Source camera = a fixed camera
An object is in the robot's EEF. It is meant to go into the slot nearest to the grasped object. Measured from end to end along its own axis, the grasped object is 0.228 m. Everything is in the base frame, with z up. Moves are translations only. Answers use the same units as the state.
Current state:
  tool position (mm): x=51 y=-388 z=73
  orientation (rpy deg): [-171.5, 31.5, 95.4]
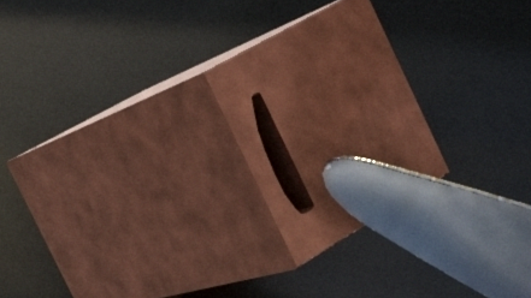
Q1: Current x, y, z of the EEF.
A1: x=51 y=-388 z=73
